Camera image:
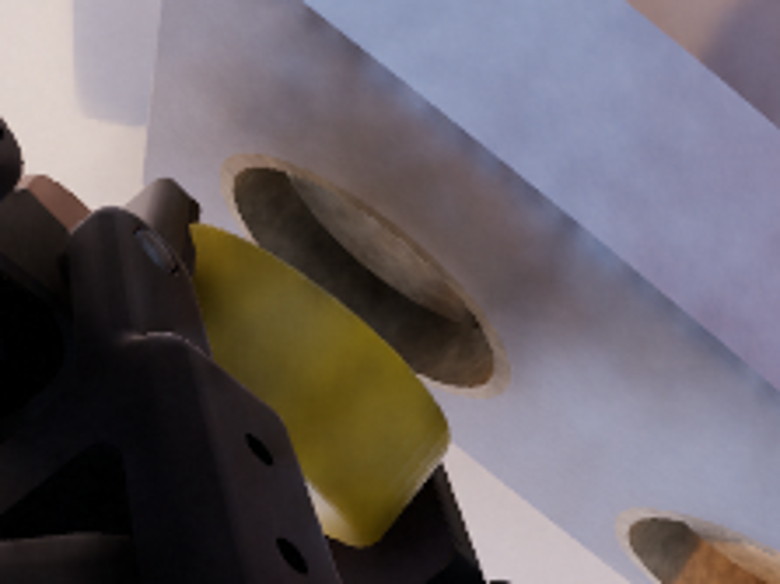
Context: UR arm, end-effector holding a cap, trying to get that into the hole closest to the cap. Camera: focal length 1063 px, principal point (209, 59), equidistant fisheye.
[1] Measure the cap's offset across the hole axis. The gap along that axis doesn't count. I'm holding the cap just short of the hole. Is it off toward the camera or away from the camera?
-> It's off toward the camera.
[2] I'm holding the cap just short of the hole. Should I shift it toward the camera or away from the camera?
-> I should shift it away from the camera.
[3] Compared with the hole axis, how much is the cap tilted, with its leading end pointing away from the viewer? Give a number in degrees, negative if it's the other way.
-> -0.3
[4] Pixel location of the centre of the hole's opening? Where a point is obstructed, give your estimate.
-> (358, 283)
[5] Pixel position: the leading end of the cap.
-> (313, 337)
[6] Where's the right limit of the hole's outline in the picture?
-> (484, 384)
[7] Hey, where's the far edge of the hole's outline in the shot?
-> (329, 318)
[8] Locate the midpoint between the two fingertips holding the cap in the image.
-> (247, 352)
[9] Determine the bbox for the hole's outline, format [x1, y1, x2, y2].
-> [232, 166, 494, 387]
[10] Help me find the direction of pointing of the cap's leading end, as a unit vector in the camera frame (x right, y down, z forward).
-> [0.65, -0.66, 0.37]
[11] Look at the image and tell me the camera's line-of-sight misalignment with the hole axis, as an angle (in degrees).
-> 71.5°
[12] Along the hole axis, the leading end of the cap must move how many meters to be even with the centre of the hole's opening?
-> 0.0119 m
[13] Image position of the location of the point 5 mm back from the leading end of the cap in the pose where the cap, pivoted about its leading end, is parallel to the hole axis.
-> (287, 369)
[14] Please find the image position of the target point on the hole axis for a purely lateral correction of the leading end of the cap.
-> (301, 351)
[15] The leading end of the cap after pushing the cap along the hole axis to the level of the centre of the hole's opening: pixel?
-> (373, 265)
